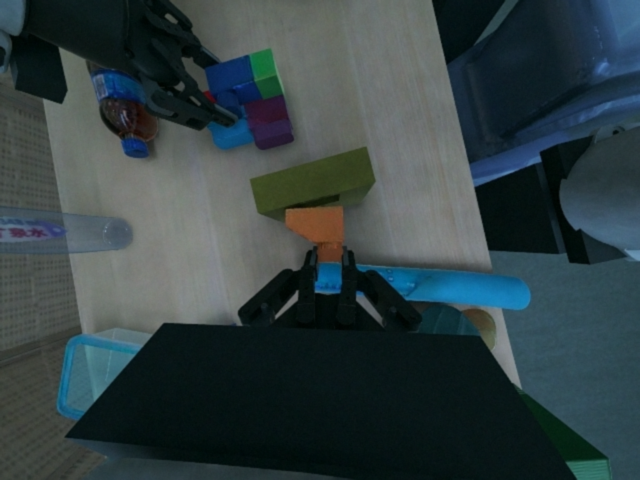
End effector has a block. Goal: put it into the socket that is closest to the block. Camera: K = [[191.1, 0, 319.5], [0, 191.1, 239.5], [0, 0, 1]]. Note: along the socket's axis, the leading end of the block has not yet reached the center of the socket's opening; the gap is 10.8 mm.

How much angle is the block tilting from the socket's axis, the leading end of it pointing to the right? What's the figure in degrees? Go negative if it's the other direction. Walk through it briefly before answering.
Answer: Leading end at (315, 211)
30 mm back along its center line: (315, 237)
If it were straight, that would be at (321, 237)
The difference has a component of 5.6 px to the left
At about 0.89 px/mm, that's 5.6 / 0.89 = 6.3 mm
Its rear end leans asin(6.3 / 30) = 12° that way, so its leading end points to the right
=> +12
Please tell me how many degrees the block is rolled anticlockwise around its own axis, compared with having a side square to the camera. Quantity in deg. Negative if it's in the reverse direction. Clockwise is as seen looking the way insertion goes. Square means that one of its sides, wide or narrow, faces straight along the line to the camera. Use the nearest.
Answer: +6
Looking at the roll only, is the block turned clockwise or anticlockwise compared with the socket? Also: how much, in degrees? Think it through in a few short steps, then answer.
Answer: Across its leading end, its midline runs from (288, 213) to (342, 210)
Matched to the socket, that would run from (288, 213) to (342, 210)
So it's rolled about 0°
=> 0°
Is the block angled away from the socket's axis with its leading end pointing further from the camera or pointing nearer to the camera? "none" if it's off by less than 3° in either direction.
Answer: further
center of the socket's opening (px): (313, 204)
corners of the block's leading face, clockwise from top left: (285, 208), (342, 205), (341, 214), (291, 216)
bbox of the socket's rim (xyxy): [283, 193, 340, 213]
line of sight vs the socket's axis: 78°
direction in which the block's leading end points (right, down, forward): [-0.03, -0.99, 0.15]
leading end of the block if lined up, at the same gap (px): (315, 213)
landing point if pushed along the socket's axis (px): (312, 202)
